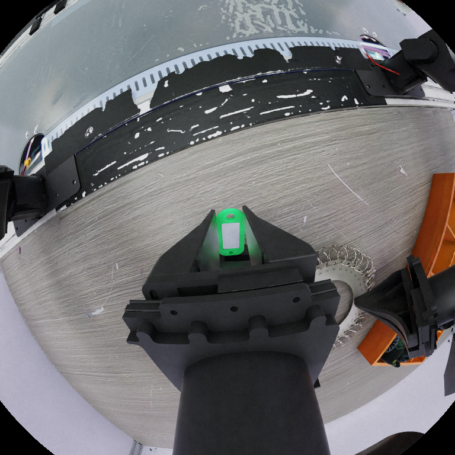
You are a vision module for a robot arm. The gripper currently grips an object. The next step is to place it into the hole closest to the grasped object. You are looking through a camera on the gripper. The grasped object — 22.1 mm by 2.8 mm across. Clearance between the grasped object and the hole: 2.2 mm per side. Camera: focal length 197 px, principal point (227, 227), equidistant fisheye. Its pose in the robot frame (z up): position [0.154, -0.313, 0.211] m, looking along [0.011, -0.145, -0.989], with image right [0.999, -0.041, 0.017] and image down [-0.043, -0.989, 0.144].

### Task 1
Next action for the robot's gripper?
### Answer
Turn the object 3 deg clockwise, as seen from its tail end. Shift the object 6.8 mm to the right. Then slide it straight in.

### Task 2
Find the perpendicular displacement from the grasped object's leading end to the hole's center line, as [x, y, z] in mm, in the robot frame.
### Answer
[6.8, 0.0, 0.0]

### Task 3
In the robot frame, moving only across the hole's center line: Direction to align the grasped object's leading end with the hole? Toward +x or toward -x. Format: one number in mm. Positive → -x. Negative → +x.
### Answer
-6.8

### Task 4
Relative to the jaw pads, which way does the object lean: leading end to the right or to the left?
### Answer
Left

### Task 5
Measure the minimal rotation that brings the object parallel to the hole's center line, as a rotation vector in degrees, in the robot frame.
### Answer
[2, 0, 0]

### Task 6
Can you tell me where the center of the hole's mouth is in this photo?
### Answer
(239, 257)

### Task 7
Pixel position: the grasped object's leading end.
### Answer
(231, 254)

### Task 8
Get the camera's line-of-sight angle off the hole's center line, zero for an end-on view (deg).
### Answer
38

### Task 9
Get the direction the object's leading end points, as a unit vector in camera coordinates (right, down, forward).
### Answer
[0.03, 0.75, 0.66]

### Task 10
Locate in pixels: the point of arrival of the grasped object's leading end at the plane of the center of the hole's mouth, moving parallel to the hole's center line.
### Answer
(231, 258)

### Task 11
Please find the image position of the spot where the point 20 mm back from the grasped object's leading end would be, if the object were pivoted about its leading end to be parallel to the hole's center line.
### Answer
(231, 239)

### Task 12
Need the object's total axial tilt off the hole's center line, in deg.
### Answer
2
